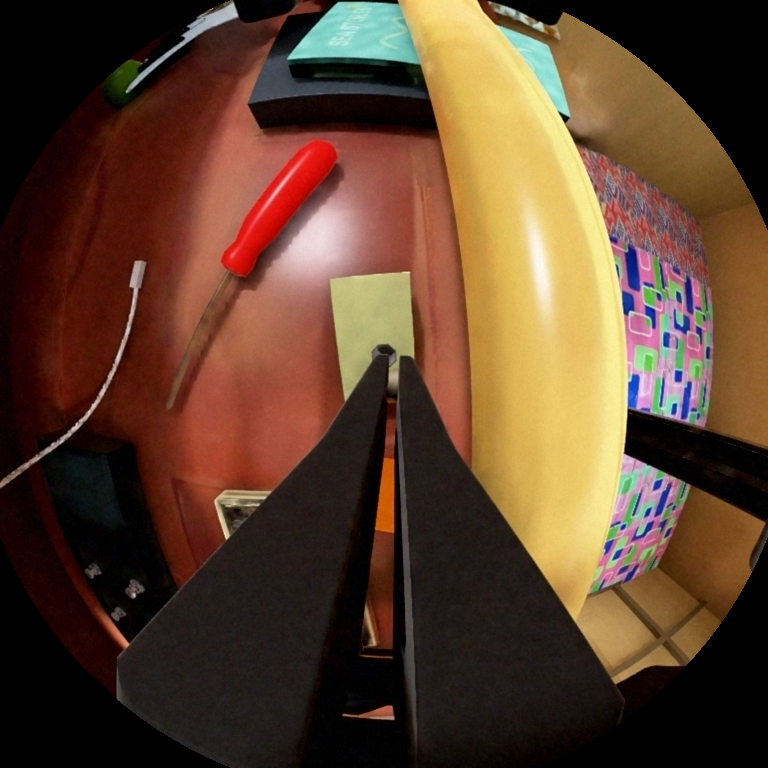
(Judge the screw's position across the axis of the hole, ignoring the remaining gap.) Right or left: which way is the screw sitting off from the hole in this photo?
right

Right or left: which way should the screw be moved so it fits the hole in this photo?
left

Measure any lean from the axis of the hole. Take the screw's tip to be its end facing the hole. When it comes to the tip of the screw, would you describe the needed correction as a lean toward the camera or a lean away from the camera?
Toward

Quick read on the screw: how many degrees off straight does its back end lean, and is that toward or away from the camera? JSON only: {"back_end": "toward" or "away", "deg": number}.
{"back_end": "toward", "deg": 17}

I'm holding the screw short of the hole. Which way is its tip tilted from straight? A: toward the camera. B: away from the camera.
B

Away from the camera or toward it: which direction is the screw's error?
Away from the camera.

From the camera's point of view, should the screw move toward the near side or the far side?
Toward the near side.
